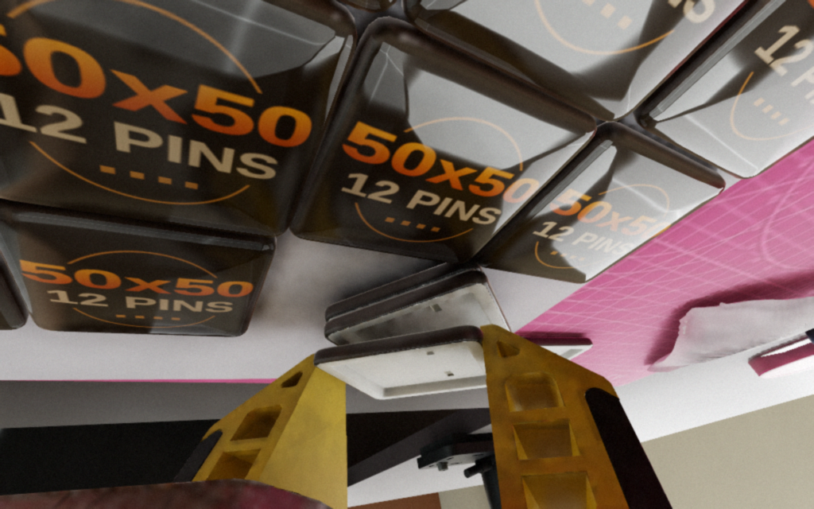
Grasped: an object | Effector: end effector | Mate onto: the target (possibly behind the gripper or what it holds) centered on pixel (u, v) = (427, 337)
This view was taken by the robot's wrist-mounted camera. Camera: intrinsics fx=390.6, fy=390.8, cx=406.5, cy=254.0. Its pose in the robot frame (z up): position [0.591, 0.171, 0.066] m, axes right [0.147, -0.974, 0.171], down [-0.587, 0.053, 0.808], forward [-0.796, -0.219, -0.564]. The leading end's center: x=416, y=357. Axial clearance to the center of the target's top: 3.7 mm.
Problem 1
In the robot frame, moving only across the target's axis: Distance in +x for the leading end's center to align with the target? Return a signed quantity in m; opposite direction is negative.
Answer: +0.0063
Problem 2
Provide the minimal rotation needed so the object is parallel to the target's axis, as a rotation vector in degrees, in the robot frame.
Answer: [8, 3, 0]
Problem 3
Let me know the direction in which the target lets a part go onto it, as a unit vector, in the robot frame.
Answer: [0.00, 0.00, -1.00]
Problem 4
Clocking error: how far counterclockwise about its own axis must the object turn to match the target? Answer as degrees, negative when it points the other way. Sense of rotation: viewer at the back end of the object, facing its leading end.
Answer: +2
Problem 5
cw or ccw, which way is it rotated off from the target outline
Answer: cw
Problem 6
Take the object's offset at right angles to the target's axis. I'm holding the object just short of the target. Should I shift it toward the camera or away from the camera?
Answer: I should shift it toward the camera.
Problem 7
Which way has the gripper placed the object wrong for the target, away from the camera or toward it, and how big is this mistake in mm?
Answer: Away from the camera, 5.2 mm.
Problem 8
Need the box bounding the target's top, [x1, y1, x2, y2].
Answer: [317, 278, 515, 377]
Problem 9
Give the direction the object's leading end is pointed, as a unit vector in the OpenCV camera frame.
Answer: [-0.03, -0.84, 0.55]
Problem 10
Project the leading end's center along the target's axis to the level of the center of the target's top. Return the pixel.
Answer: x=414, y=346
